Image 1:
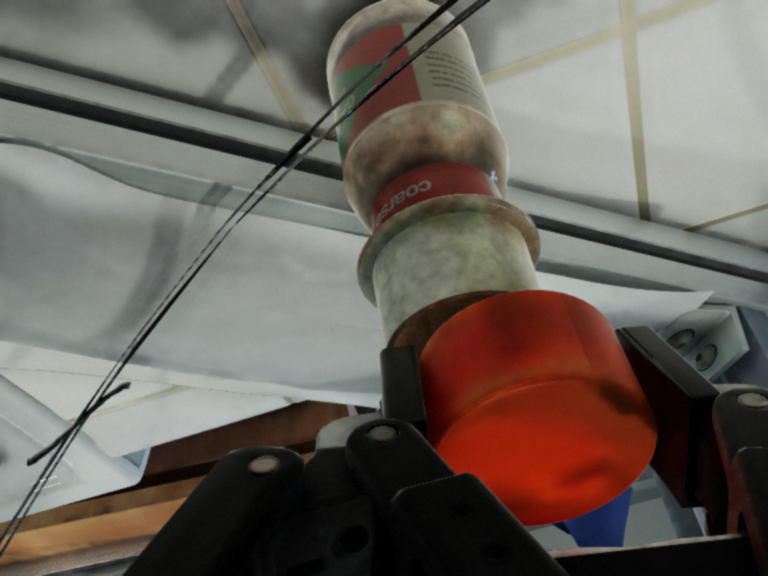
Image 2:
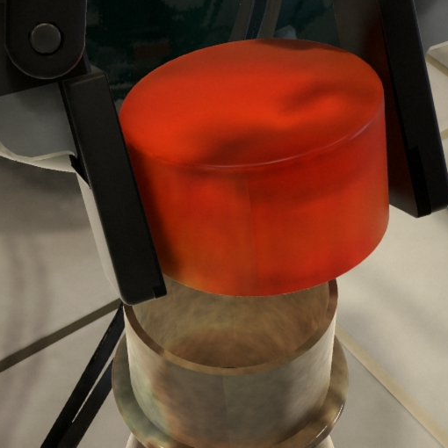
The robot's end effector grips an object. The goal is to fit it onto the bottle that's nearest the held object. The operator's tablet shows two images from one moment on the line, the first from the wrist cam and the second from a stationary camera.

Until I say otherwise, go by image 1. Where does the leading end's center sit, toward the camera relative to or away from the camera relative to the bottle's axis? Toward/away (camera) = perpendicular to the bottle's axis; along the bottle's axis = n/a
Toward
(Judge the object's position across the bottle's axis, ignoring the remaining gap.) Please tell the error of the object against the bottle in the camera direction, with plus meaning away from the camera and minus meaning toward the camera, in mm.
-2.5 mm
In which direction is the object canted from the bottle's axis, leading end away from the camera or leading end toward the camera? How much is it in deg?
12.5° away
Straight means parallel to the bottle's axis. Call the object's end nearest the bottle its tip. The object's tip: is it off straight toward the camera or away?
Away, by 12.5°.
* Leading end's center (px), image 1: [516, 368]
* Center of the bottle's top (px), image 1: [469, 344]
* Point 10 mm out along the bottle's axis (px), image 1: [479, 382]
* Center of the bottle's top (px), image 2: [229, 288]
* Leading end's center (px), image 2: [263, 220]
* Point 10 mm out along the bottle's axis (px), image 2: [229, 249]
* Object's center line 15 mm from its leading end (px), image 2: [254, 146]
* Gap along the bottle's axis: 10.4 mm
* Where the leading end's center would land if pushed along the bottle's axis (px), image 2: [262, 260]
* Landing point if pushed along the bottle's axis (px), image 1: [505, 329]
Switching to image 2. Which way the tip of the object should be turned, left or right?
It should be turned to the left.
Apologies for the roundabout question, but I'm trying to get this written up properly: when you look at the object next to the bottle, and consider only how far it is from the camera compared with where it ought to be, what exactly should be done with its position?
Move it closer to the camera
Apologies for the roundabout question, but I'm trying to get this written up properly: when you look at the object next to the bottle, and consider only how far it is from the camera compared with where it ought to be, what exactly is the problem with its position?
It's too far from the camera
